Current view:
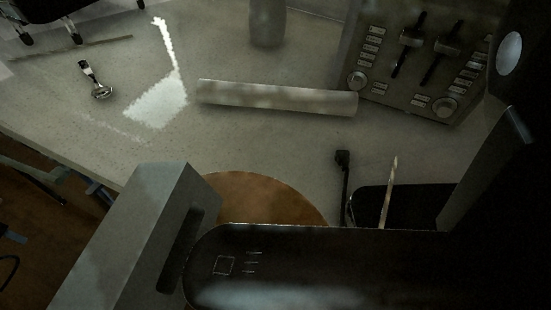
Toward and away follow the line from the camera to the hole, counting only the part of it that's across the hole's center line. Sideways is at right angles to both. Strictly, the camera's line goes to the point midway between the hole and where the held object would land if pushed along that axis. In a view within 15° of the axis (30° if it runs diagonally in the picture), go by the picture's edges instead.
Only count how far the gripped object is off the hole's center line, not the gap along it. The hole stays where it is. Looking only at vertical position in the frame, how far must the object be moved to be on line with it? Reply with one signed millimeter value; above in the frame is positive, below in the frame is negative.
+4.6 mm
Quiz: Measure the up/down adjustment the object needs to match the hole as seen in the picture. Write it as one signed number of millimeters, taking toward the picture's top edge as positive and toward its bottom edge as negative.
+4.6 mm
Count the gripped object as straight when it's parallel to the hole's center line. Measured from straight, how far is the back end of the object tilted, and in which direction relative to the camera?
7°, toward the camera
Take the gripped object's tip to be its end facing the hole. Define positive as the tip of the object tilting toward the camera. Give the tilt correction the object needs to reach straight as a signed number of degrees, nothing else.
7
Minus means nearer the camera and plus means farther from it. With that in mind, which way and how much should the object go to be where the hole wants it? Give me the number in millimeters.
+2.5 mm
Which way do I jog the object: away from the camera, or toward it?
away
